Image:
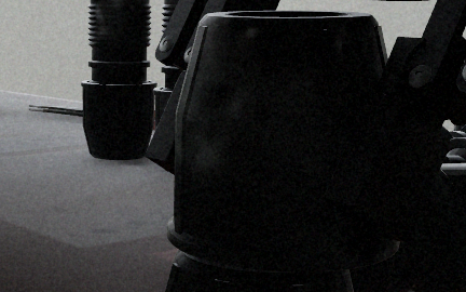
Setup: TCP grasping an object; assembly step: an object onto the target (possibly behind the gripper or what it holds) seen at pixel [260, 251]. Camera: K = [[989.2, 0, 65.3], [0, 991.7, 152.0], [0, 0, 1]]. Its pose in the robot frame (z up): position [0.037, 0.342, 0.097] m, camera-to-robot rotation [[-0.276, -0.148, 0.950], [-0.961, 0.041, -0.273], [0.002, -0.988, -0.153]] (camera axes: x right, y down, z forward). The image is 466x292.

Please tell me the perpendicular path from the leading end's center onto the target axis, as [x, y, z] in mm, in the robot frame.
[-1.8, 5.4, 0.0]

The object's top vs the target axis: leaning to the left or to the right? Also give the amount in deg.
0 degrees

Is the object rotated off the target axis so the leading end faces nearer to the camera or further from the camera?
further

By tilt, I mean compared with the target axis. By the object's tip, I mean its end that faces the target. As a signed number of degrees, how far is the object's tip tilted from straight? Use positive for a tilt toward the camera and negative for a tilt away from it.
-2°

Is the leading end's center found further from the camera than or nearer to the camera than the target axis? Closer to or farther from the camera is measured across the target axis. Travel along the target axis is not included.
further

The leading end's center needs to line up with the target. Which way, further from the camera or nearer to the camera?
nearer

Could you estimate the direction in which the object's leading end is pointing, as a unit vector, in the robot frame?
[0.03, -0.02, -1.00]

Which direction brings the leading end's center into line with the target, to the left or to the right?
left

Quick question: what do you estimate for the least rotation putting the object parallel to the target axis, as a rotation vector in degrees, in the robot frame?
[1, 2, 0]
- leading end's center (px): (280, 238)
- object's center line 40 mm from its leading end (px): (286, 44)
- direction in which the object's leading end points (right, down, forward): [0.01, 0.98, 0.18]
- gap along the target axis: 2 mm
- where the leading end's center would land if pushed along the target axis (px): (279, 247)
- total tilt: 2 degrees
